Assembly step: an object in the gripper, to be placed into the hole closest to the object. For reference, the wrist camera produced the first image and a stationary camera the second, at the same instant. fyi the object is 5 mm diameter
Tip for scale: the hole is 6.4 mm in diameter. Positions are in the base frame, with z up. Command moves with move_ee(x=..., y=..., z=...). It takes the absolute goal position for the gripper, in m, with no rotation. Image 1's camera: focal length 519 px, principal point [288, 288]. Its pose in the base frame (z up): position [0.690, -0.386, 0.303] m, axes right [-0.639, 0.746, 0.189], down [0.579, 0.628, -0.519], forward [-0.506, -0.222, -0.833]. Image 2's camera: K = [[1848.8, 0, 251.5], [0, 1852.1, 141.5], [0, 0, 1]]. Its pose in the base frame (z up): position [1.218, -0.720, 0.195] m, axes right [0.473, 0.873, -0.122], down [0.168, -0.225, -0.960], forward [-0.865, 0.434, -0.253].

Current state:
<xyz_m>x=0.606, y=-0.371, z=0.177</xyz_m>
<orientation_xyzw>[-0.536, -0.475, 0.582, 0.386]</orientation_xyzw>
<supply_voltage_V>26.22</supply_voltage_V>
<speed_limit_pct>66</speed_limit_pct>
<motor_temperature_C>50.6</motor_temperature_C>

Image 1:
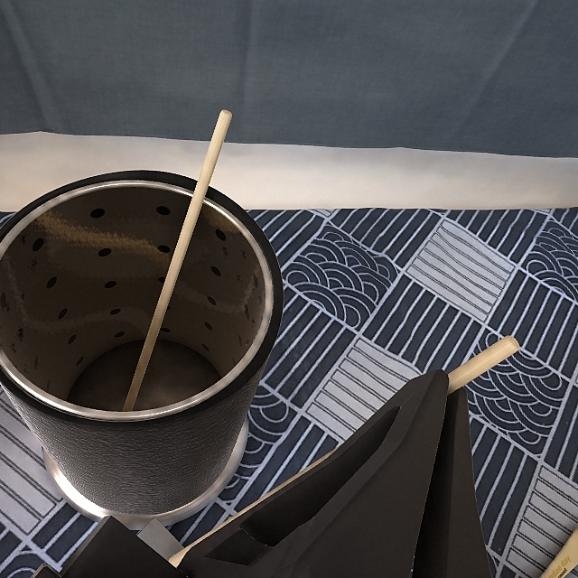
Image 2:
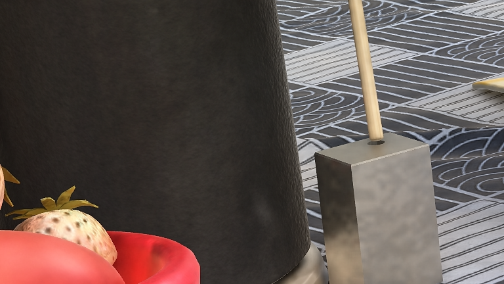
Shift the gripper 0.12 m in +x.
move_ee(x=0.726, y=-0.371, z=0.177)
